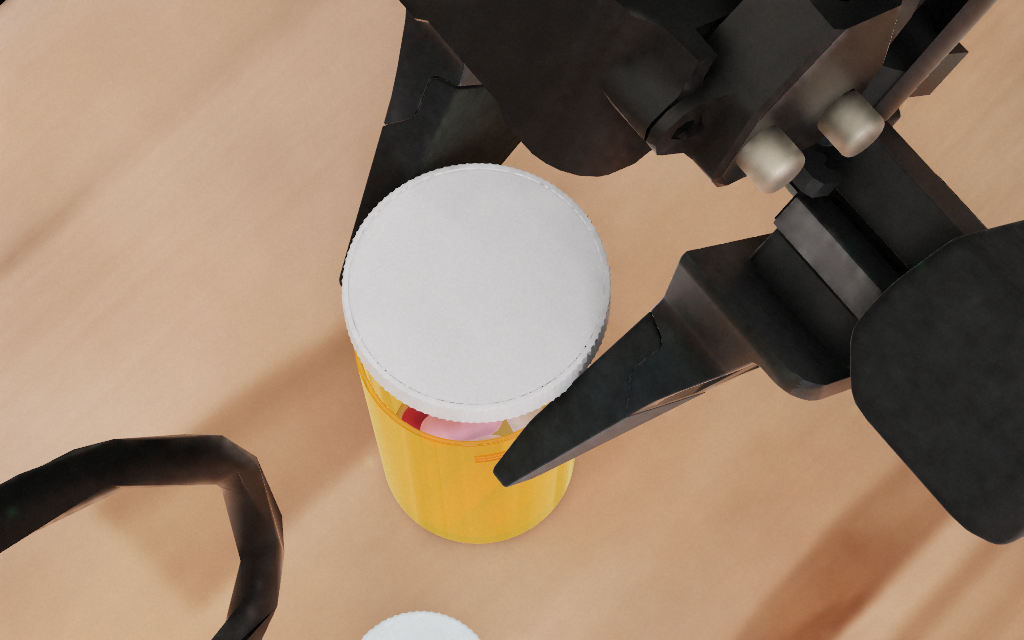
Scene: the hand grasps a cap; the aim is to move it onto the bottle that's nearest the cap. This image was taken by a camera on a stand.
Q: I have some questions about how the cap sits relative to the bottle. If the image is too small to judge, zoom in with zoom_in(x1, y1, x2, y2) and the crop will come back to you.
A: zoom_in(180, 80, 620, 520)
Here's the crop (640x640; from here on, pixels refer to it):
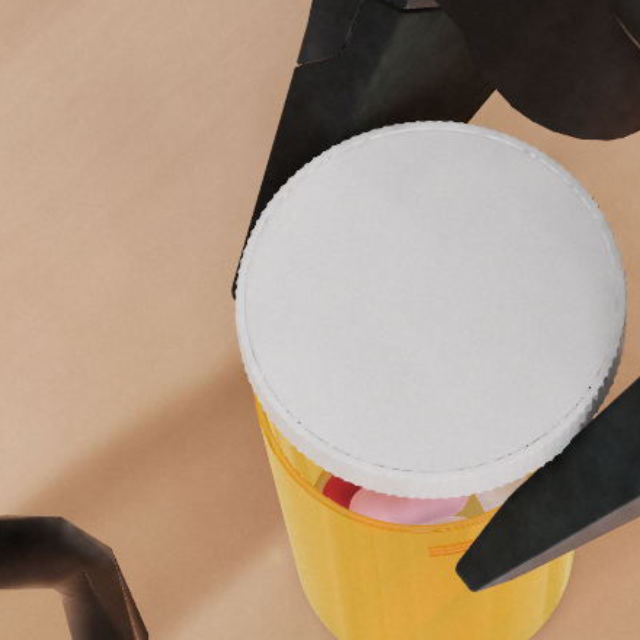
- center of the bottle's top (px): [421, 371]
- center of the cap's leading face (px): [432, 316]
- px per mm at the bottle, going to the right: 8.2
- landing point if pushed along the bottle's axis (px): [435, 364]
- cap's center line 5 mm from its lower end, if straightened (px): [431, 300]
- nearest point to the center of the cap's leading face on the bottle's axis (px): [418, 324]

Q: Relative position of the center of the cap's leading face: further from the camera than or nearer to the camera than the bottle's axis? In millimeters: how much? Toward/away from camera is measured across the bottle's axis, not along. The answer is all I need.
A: further, 0.8 mm
